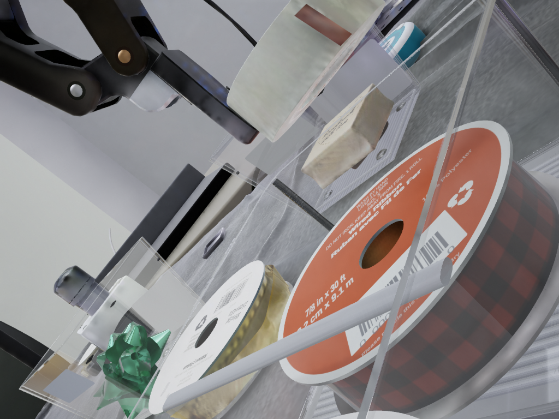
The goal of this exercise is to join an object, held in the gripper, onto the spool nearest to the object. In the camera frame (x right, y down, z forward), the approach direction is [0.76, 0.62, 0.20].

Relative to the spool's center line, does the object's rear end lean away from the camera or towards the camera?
away

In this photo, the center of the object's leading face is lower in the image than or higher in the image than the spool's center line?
higher
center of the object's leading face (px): [329, 74]
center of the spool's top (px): [380, 242]
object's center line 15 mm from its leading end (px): [290, 42]
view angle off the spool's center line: 69 degrees
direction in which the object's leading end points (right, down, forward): [0.77, 0.64, 0.02]
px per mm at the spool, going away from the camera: 1.2
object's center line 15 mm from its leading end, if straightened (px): [291, 40]
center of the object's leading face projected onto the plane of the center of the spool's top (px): [436, 169]
